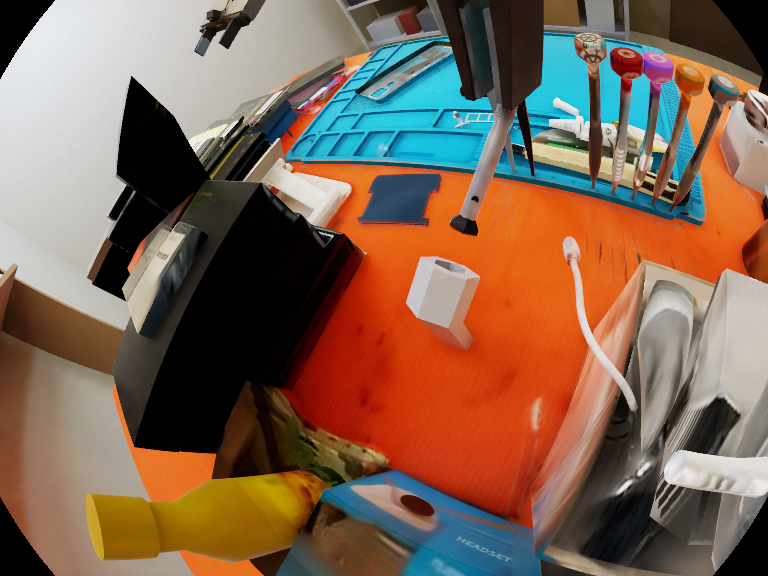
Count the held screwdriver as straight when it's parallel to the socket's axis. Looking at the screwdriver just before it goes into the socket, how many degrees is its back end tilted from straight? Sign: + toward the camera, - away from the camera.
+7.6°
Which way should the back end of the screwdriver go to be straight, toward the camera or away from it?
Away from the camera, by 7.6°.
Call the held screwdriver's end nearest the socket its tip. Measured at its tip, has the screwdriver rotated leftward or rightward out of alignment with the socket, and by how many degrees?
Leftward, 3.4°
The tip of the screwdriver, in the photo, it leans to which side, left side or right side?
left
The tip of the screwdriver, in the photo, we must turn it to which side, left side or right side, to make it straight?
right
